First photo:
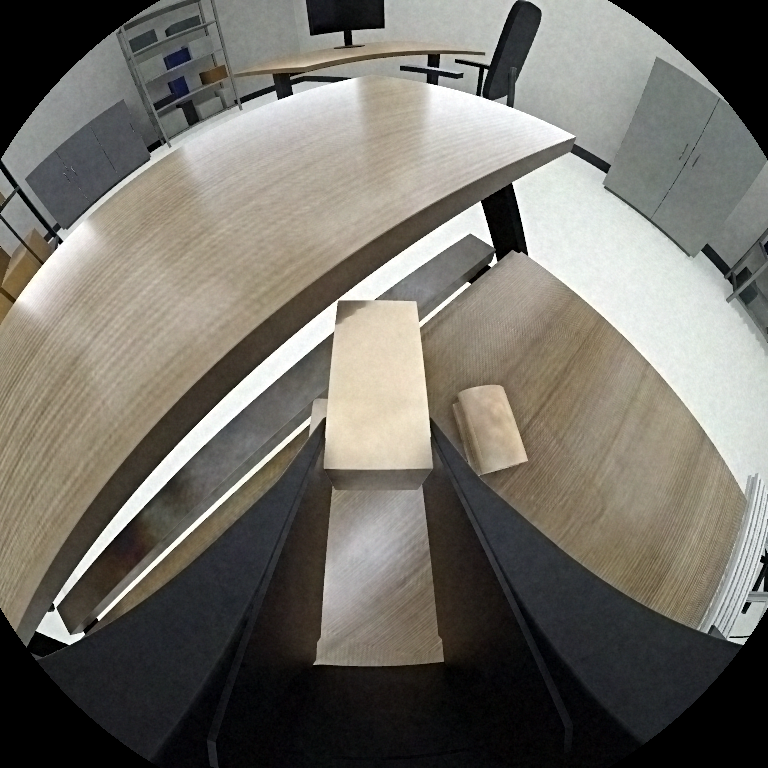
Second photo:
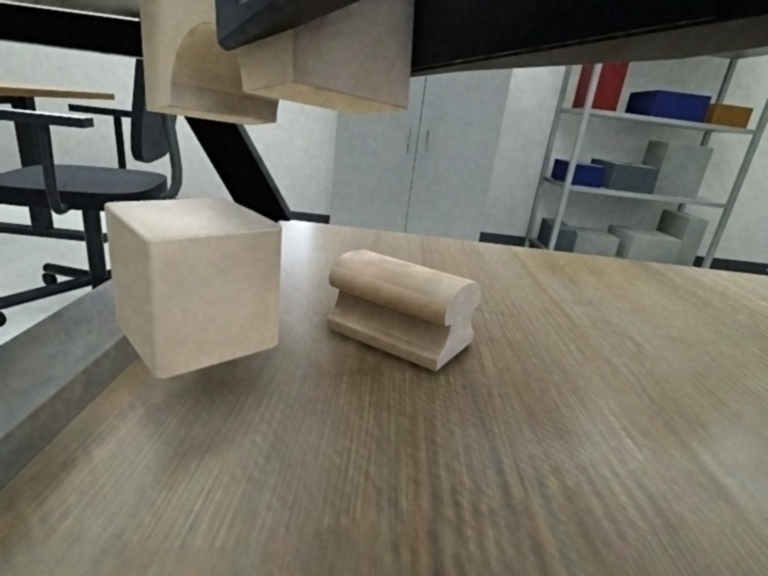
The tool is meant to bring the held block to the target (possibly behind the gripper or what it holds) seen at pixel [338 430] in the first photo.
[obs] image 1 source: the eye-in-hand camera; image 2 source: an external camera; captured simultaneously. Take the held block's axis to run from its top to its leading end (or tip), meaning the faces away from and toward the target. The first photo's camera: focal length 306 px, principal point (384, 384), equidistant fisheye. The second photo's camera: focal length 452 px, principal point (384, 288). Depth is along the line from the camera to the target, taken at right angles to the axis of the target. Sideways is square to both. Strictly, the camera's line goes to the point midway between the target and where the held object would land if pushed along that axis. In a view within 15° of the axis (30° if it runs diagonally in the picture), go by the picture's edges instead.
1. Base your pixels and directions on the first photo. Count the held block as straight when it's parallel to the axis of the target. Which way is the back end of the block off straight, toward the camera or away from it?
Away from the camera, by 7°.
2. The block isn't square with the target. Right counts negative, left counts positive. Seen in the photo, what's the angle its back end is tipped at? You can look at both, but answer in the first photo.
-6°
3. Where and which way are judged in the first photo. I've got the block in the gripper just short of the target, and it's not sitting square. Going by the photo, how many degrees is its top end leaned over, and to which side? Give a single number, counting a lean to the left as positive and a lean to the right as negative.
-6°
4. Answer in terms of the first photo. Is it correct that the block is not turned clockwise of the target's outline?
Yes
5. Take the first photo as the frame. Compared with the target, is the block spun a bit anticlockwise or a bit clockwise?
anticlockwise
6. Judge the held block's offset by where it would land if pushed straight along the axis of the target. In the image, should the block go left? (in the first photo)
Yes
